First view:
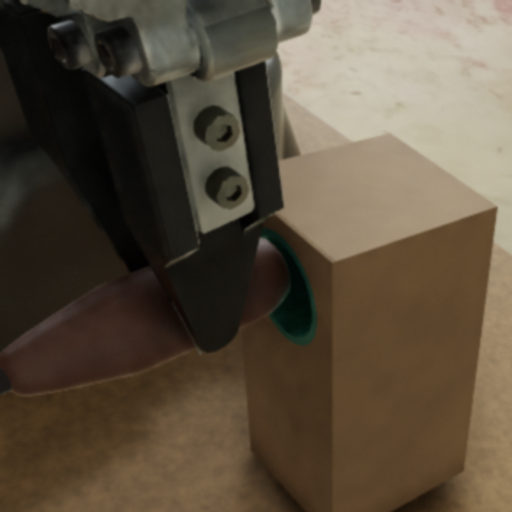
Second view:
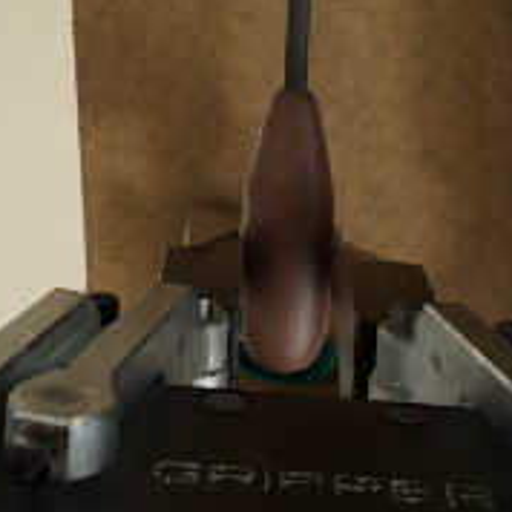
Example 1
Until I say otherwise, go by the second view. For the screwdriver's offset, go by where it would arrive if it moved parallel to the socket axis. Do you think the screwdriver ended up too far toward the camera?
Yes
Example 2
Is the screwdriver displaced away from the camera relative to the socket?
No
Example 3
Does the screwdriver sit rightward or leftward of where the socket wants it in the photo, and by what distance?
Rightward, 0.6 mm
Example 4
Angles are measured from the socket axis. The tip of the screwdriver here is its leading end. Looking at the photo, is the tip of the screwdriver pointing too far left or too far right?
It's pointing too far right.
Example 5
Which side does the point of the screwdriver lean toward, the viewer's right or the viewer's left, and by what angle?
The viewer's right, 5°
